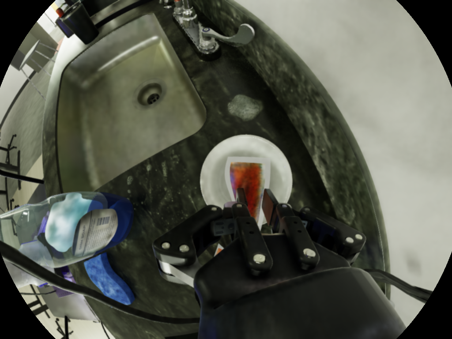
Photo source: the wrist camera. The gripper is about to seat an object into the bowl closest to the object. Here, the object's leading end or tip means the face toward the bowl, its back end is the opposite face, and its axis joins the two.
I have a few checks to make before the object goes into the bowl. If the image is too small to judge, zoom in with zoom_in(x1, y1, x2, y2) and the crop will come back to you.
zoom_in(110, 20, 340, 250)
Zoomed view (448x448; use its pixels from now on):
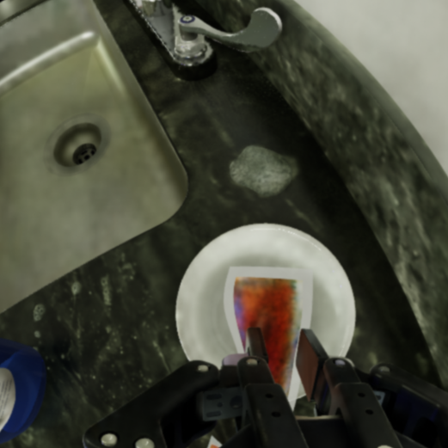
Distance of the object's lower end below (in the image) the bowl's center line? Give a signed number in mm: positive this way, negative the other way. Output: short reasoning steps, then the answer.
Leading end at [260, 352], bowl at [269, 311]
Gap along the axis ≈ 27.0 mm
Pushed straight in, it lands at [255, 350]
Its miss has a component of 38.5 px down in the image
Scale that way ≈ 1.59 px/mm
Offset = 38.5 / 1.59 = 24.2 mm
=> +24.2
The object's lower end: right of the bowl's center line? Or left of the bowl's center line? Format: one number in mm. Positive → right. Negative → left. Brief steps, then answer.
Leading end at [260, 352], bowl at [269, 311]
Gap along the axis ≈ 27.0 mm
Pushed straight in, it lands at [255, 350]
Its miss has a component of 13.3 px left
Scale that way ≈ 1.58 px/mm
Offset = 13.3 / 1.58 = 8.4 mm
=> -8.4
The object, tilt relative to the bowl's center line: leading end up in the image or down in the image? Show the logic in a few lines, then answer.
Leading end at [260, 352]
10 mm back along its center line: [262, 358]
If it were straight, that would be at [262, 353]
The difference has a component of 5.7 px down in the image
At about 1.93 px/mm, that's 5.7 / 1.93 = 3.0 mm
Its back end leans asin(3.0 / 10) = 17° that way, so its leading end points up in the image
=> Up
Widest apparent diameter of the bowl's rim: 175 px
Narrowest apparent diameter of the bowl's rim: 170 px
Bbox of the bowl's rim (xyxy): [179, 226, 352, 400]
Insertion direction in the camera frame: [0.00, 0.14, 0.99]
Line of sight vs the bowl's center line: 9°
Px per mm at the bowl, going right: 1.6
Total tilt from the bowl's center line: 17°
